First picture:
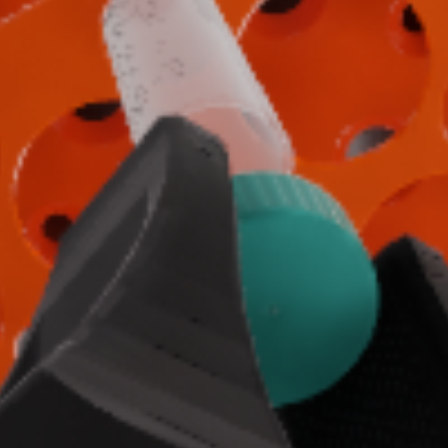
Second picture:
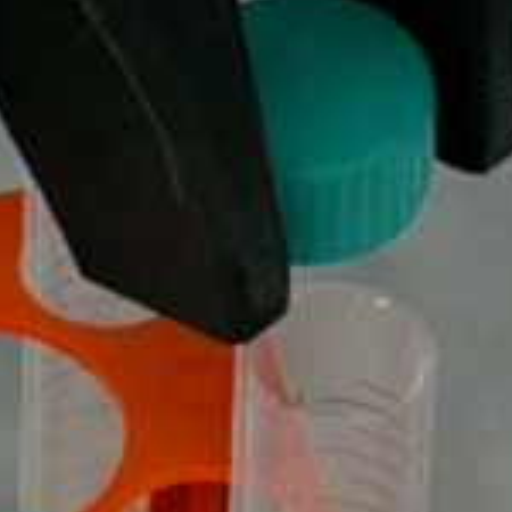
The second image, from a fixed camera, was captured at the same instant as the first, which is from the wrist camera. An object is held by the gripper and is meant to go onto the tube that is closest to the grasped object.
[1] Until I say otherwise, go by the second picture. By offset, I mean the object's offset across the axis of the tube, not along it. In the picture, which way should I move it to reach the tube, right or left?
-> right

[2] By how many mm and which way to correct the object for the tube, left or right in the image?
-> 3.7 mm right
